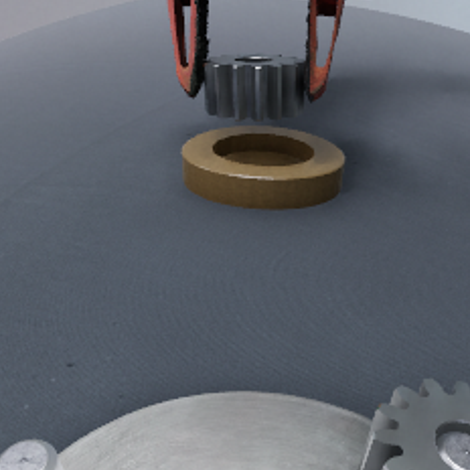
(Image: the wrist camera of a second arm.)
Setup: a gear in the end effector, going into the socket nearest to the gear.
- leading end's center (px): (255, 110)
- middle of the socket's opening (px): (263, 148)
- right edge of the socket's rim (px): (315, 152)
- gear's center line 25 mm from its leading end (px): (253, 60)
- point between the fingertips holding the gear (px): (253, 90)
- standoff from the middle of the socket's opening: 23.9 mm
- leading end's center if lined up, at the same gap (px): (265, 104)
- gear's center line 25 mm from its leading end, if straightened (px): (256, 60)
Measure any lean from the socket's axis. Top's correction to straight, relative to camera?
3° toward the camera.
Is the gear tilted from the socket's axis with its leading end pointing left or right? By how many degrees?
right, 2°
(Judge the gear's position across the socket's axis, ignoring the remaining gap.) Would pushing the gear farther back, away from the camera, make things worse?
No
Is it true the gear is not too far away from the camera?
Yes
